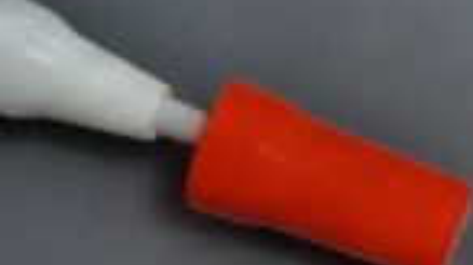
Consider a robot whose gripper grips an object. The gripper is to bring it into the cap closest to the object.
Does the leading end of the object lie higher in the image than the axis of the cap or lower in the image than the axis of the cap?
Higher
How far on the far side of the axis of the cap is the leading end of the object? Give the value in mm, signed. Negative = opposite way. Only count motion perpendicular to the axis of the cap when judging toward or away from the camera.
-2
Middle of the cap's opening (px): (213, 142)
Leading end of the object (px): (207, 132)
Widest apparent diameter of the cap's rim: 121 px
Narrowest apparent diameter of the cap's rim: 23 px
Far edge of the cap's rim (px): (223, 146)
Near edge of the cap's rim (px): (201, 138)
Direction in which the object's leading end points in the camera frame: [0.93, 0.36, 0.06]
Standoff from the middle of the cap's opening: 1 mm
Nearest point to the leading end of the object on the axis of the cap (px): (207, 140)
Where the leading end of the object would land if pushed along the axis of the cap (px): (212, 134)
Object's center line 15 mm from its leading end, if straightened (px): (70, 80)
